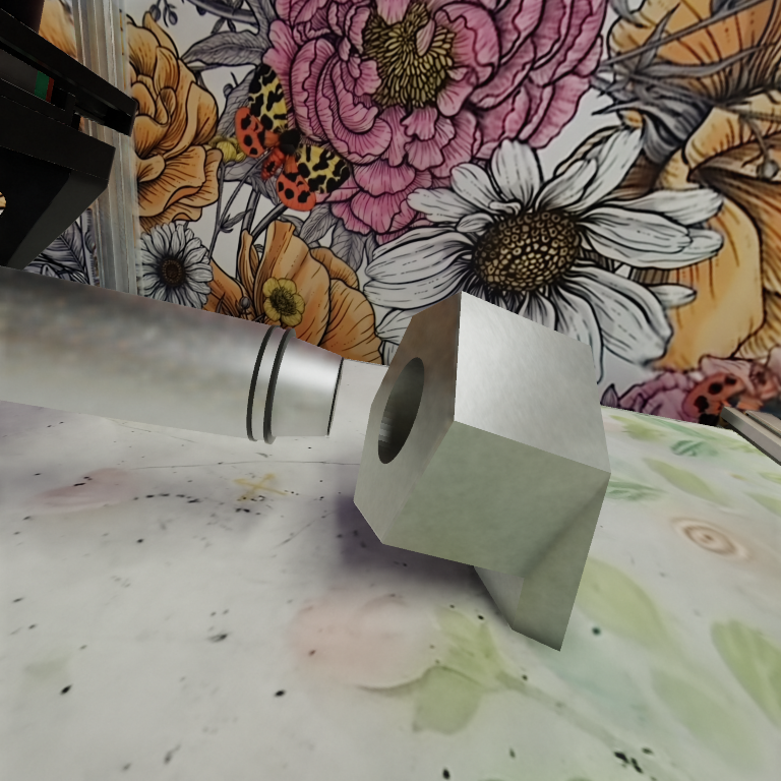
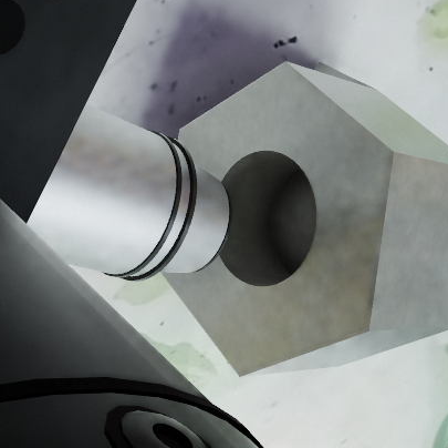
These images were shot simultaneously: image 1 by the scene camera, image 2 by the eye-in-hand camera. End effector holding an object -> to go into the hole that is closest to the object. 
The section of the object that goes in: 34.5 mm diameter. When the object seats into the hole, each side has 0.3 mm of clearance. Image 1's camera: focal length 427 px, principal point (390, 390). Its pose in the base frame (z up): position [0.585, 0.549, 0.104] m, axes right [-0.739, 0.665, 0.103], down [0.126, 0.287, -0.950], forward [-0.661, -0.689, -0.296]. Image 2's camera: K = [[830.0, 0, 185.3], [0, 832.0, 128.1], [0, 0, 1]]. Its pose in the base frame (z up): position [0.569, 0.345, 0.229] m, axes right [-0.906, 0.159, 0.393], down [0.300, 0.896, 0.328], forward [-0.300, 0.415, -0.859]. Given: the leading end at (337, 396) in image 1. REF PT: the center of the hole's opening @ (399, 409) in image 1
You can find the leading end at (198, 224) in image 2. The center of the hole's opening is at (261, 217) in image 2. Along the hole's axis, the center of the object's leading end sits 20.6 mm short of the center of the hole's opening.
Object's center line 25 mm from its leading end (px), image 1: (252, 380)
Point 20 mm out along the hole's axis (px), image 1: (339, 390)
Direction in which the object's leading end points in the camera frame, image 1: [0.98, 0.19, 0.10]
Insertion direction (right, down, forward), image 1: [0.92, 0.31, 0.25]
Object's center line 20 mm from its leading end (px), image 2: (134, 203)
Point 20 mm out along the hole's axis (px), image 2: (208, 212)
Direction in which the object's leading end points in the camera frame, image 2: [0.75, 0.31, 0.59]
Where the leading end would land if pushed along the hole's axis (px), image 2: (253, 228)
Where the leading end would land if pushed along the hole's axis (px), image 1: (400, 417)

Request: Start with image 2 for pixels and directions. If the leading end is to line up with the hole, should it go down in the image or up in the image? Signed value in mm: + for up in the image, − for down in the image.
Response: 3

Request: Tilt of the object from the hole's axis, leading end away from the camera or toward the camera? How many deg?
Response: 6° toward

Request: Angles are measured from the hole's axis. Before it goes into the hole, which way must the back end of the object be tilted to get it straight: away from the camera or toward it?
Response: The back end must be tilted 6° toward the camera.

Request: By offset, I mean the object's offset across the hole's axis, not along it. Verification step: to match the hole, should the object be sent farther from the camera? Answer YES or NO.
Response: NO

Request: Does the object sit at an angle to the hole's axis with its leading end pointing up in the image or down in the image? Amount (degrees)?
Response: 10° down

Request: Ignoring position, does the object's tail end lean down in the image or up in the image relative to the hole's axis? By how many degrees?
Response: 10° up

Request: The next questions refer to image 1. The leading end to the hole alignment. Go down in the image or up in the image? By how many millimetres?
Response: 2 mm up

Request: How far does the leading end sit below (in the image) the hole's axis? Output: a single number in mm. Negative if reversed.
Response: 2

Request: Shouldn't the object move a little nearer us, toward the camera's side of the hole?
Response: No
